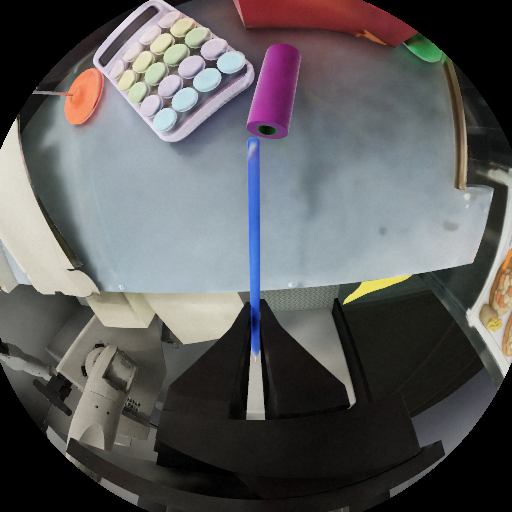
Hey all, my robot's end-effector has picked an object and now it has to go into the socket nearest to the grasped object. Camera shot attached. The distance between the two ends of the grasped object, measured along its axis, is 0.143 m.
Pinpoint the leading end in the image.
[253, 137]

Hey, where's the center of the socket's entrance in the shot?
[267, 130]

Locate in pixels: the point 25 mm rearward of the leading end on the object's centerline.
[254, 188]

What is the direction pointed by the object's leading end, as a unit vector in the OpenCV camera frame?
[-0.01, -0.94, -0.35]

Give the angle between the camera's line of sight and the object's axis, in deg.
75

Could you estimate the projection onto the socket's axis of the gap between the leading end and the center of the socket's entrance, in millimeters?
6.7

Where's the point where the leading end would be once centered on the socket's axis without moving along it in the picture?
[264, 142]

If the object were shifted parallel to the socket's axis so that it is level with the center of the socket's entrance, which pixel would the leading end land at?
[256, 125]

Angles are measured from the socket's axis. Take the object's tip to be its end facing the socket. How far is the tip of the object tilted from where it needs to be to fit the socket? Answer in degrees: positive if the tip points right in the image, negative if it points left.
-11°

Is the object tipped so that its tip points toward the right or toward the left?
Its tip points toward the left.

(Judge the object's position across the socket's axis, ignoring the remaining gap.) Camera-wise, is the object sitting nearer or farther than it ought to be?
nearer

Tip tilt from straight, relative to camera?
8° toward the camera.

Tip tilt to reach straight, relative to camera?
8° away from the camera.
